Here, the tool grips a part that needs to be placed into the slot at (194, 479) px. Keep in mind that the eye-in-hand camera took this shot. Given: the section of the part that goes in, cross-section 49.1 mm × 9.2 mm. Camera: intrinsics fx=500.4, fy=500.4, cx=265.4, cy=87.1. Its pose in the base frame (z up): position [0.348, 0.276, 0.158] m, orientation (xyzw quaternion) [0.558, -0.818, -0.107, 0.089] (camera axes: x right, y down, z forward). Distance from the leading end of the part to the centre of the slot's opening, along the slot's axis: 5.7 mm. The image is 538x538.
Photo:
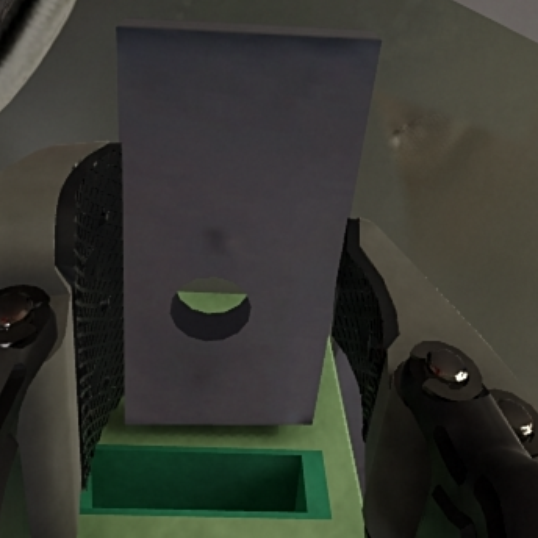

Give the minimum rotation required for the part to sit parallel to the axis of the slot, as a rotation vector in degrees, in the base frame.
[2, 3, -1]

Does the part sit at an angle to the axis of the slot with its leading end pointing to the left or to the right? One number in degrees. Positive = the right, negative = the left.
1

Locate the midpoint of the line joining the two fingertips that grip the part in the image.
(234, 229)

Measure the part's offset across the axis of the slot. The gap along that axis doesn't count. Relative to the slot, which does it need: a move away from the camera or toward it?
toward

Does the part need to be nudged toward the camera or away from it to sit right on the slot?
Toward it

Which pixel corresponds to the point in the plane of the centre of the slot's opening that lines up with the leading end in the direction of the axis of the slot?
(219, 424)

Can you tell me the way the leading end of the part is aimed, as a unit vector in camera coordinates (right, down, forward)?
[-0.06, 0.94, 0.33]

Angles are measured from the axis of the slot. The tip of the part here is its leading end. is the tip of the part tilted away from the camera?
yes

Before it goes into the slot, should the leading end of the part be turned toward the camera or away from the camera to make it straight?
toward

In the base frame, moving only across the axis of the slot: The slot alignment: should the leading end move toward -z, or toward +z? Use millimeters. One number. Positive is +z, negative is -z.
14.6

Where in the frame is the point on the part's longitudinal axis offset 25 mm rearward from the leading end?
(223, 335)

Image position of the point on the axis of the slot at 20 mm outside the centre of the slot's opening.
(197, 414)

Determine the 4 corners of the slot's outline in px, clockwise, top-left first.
(90, 449), (301, 455), (307, 512), (72, 507)

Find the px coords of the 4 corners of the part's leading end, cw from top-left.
(132, 391), (308, 392), (312, 424), (124, 424)
